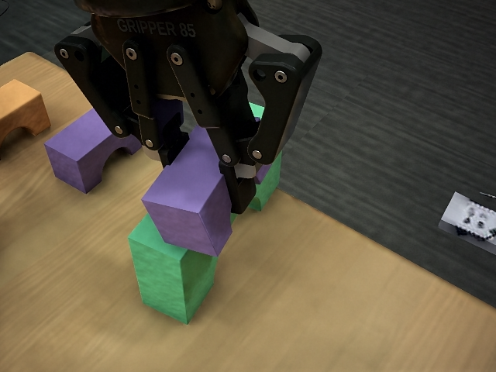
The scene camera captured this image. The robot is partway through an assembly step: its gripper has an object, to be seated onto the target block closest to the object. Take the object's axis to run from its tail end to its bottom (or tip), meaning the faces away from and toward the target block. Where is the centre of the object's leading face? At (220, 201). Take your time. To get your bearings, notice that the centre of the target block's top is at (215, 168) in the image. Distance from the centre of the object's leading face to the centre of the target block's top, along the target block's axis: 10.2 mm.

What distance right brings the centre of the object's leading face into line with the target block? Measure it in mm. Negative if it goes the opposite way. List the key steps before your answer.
Bottom at (220, 201), target block at (215, 168)
Gap along the axis ≈ 10.2 mm
Pushed straight on, it lands at (220, 212)
Its miss has a component of 4.0 px right
Scale that way ≈ 1.57 px/mm
Offset = 4.0 / 1.57 = 2.5 mm
Answer: -2.5
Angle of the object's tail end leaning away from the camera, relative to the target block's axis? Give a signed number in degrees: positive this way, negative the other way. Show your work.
If it were straight, the object would be seen about 42° from end-on
It's seen about 45° from end-on
Its tail end leans 45 - 42 = 3° away from the camera, so its bottom points towards the camera
Answer: 3
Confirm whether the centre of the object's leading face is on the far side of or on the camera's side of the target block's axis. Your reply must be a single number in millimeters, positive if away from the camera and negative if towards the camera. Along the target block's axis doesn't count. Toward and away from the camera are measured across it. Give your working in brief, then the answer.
Bottom at (220, 201), target block at (215, 168)
Gap along the axis ≈ 10.2 mm
Pushed straight on, it lands at (220, 212)
Its miss has a component of 44.2 px towards the camera
Scale that way ≈ 1.15 px/mm
Offset = 44.2 / 1.15 = 38.4 mm
Answer: -38.4
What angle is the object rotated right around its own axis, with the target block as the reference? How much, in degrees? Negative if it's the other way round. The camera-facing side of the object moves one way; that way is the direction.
1
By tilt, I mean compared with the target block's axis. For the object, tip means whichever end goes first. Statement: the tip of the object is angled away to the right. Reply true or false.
true
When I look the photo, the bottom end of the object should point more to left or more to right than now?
left
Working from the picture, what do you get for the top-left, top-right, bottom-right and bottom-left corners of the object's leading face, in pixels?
(222, 155), (273, 163), (218, 257), (163, 242)
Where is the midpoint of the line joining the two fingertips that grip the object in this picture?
(215, 197)
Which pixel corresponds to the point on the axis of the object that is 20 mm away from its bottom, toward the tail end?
(211, 178)
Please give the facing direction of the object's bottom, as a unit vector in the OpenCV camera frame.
[0.22, 0.68, 0.70]
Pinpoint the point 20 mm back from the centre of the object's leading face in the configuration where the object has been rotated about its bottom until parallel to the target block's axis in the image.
(220, 178)
